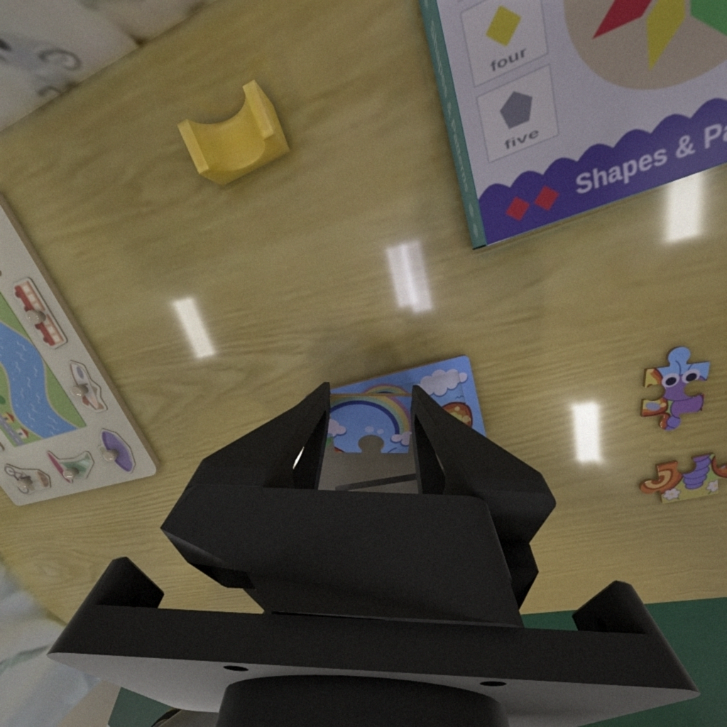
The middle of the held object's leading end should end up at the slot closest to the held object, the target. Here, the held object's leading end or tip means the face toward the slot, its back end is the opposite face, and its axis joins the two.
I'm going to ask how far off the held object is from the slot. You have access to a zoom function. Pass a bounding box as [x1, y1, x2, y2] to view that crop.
[210, 320, 440, 550]
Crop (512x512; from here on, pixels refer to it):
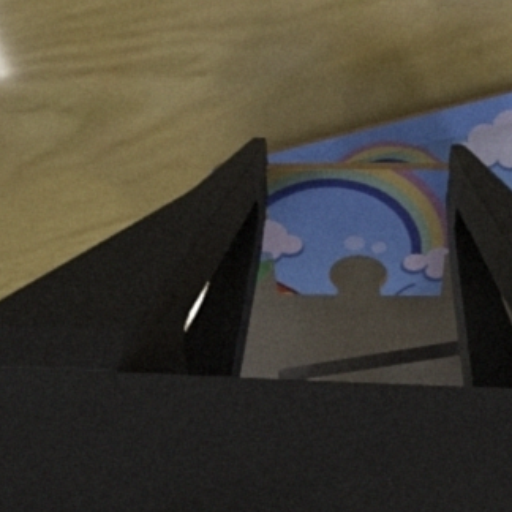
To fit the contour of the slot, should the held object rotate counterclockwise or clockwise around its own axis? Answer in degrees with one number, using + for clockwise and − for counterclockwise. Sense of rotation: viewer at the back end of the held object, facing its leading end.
0
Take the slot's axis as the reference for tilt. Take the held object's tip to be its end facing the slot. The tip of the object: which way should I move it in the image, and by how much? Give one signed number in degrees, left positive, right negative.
-16°
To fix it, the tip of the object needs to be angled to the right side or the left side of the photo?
It needs to be angled to the right side.
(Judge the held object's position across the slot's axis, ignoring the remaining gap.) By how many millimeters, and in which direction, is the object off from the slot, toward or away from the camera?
4.6 mm away from the camera
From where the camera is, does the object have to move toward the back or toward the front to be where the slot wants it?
front
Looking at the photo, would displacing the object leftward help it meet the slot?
No
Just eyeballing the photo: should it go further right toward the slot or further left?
It should go further right.
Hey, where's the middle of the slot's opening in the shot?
(403, 356)
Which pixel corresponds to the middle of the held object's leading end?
(358, 291)
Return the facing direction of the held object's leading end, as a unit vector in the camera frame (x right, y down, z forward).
[0.03, 0.84, 0.55]
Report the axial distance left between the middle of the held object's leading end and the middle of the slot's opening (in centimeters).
2.60 cm
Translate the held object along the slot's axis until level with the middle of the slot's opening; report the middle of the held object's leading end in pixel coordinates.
(385, 349)
